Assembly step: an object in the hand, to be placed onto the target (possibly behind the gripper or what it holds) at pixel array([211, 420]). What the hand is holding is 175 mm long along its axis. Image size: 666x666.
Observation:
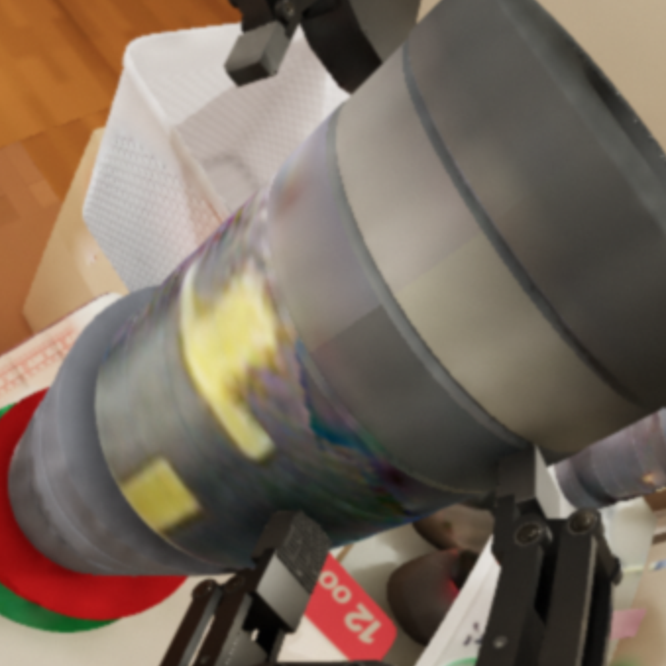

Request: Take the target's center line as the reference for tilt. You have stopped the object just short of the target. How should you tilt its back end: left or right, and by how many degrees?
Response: Left, 8°
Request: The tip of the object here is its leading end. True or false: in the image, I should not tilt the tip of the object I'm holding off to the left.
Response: True
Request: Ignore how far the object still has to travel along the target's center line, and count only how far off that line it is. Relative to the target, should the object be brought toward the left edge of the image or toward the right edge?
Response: It should be brought toward the left edge.
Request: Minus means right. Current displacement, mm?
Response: -1.9 mm
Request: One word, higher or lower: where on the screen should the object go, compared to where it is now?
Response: higher
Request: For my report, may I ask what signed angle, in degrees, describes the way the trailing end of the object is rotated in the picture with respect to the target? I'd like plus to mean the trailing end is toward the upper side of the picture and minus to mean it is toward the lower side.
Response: +7°
